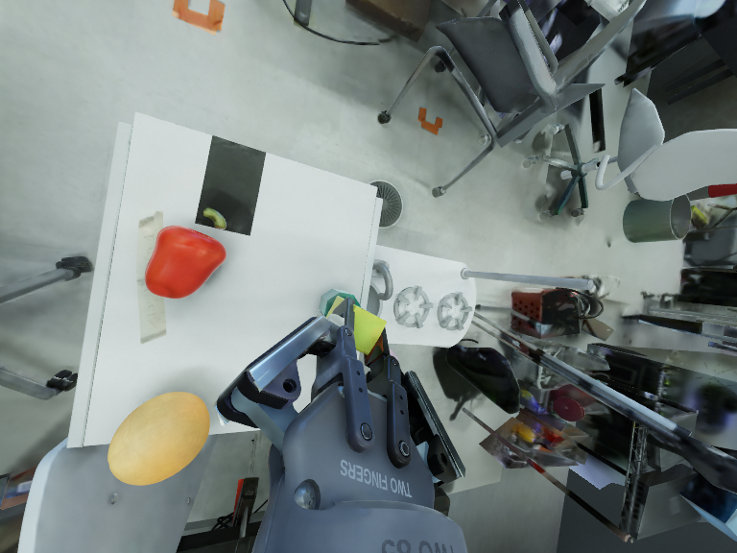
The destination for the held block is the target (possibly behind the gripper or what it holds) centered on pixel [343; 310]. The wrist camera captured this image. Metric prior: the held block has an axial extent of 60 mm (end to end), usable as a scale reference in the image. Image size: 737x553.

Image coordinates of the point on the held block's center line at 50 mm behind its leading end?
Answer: (359, 328)

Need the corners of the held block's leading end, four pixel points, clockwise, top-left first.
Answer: (337, 295), (362, 308), (348, 334), (322, 322)

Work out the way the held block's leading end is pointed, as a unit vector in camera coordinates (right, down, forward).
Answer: [-0.36, -0.05, 0.93]

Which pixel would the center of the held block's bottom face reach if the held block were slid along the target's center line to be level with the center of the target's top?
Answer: (340, 313)

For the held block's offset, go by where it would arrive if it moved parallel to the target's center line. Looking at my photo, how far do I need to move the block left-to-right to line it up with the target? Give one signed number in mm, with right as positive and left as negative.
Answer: +3 mm

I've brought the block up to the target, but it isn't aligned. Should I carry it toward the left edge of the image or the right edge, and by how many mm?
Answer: The right edge, 3 mm

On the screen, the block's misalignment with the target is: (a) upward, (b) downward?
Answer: (b) downward

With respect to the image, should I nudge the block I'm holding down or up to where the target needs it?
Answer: up

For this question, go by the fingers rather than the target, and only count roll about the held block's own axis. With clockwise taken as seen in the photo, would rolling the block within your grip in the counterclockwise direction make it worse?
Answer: Yes
